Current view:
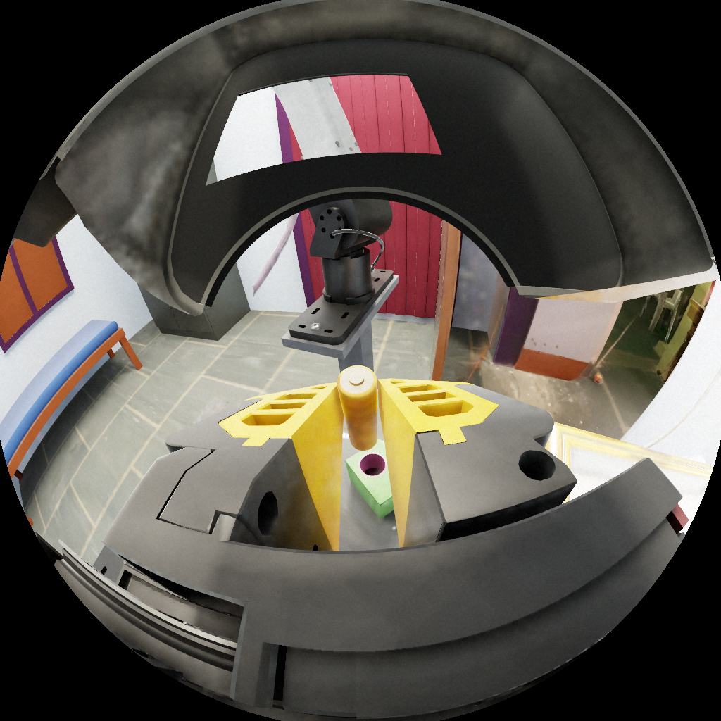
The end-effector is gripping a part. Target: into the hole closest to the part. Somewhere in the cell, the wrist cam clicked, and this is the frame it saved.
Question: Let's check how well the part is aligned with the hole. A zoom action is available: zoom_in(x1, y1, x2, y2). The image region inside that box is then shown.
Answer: zoom_in(260, 350, 440, 530)
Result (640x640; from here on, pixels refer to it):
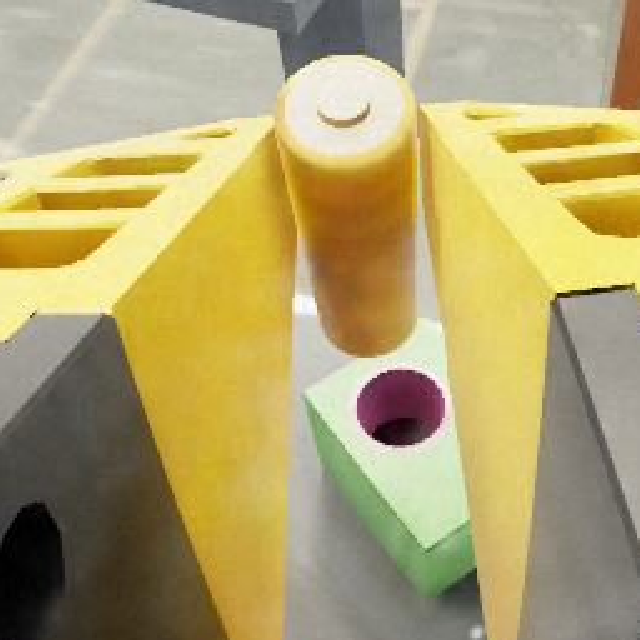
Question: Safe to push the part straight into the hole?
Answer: No. Tilt the part's back end 7 degrees away from the viewer, pivoting on its lower end. Move the part 0.004 m to the right. Then slide it straight in.
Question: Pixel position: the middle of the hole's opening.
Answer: [401, 406]
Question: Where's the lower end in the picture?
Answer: [369, 314]
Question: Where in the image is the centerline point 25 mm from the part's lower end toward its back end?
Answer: [358, 228]
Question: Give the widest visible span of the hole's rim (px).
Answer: 89 px
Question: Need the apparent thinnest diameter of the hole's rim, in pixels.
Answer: 78 px
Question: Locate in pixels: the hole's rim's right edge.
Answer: [445, 402]
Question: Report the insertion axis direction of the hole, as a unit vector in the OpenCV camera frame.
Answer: [0.07, 0.76, 0.65]
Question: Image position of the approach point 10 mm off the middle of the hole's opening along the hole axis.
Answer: [399, 380]
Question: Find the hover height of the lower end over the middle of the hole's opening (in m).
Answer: 0.030 m
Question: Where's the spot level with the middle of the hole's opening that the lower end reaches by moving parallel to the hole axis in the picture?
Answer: [379, 407]
